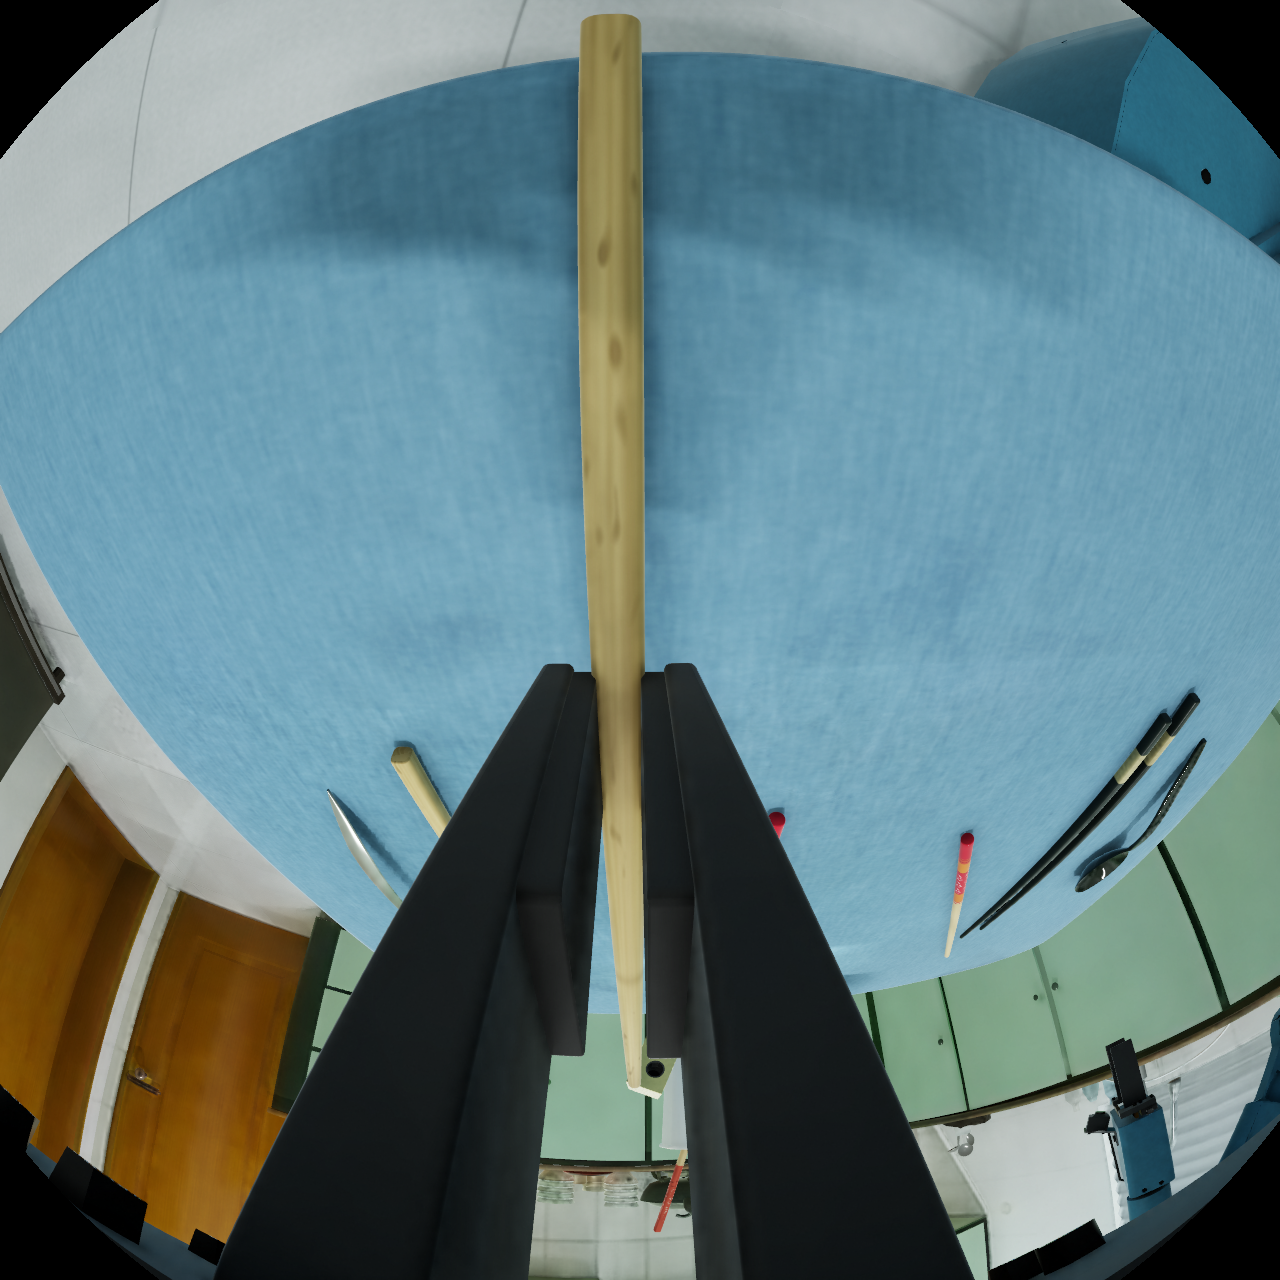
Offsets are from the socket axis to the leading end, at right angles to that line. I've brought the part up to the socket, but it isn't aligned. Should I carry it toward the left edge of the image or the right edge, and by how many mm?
The right edge, 7.2 mm
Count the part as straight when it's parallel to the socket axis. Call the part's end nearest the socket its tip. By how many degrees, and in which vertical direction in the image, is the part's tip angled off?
16° down
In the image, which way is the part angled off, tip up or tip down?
Tip down
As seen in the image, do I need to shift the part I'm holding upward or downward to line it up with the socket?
upward
